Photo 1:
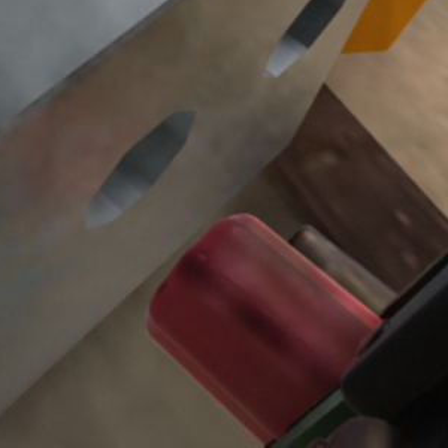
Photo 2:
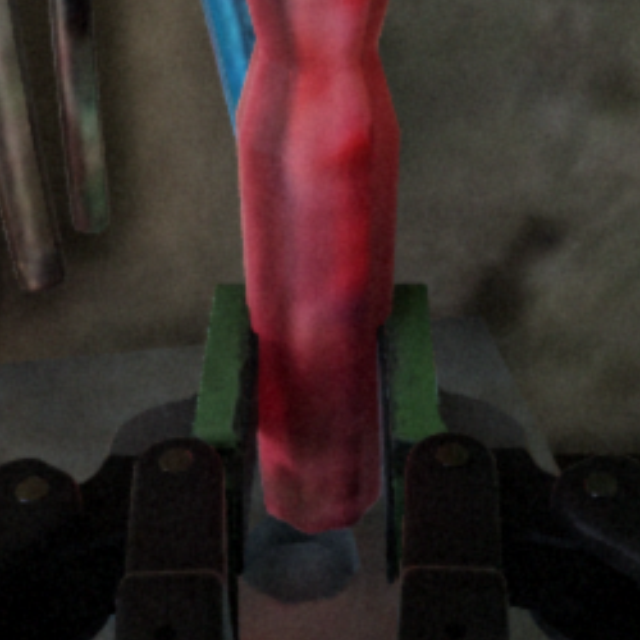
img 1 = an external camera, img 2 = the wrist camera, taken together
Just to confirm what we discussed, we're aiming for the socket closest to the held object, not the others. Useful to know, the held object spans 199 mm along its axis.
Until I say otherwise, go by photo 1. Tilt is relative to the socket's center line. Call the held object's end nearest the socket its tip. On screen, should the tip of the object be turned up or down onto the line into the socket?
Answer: up
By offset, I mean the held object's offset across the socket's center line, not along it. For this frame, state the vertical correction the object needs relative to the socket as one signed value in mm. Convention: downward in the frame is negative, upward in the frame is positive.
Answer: +5.8 mm
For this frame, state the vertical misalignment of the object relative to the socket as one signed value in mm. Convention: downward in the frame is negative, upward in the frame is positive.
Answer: -5.8 mm
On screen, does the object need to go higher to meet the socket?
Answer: Yes
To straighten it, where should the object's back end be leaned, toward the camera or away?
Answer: It should be leaned away from the camera.
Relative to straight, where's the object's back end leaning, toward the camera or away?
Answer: It's leaning toward the camera.
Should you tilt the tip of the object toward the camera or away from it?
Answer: toward
